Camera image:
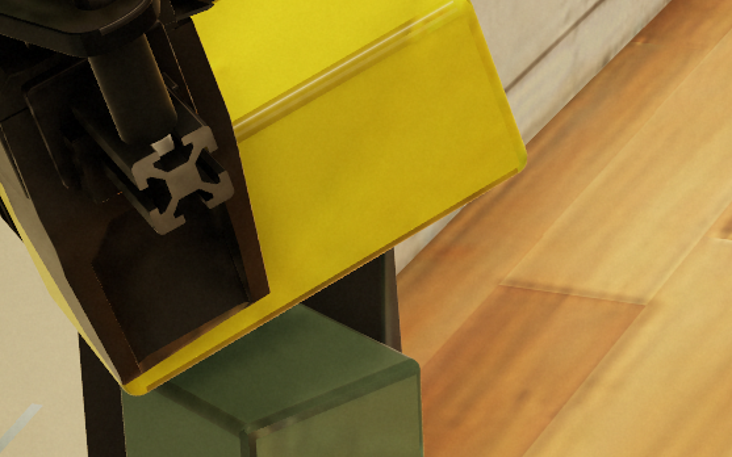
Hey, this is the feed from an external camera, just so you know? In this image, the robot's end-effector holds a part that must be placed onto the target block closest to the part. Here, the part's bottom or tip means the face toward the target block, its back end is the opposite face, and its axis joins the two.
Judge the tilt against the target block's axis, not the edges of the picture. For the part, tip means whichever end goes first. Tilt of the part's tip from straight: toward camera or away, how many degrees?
Away, 14.8°
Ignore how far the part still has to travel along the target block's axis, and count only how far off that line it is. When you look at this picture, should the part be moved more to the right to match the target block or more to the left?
left
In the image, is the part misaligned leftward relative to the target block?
No
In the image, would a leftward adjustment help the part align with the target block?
Yes
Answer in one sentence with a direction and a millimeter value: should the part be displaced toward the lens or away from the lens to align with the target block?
It should be displaced 1 mm toward the lens.
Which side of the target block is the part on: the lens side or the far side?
the far side
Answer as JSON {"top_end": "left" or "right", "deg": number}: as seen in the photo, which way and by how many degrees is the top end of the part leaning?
{"top_end": "left", "deg": 15.7}
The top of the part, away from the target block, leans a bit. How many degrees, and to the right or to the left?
15.7° to the left
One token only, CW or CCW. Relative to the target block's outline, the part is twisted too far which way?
CW
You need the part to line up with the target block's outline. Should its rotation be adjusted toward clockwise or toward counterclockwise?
It should be adjusted toward counterclockwise.
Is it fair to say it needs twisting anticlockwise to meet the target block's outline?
Yes
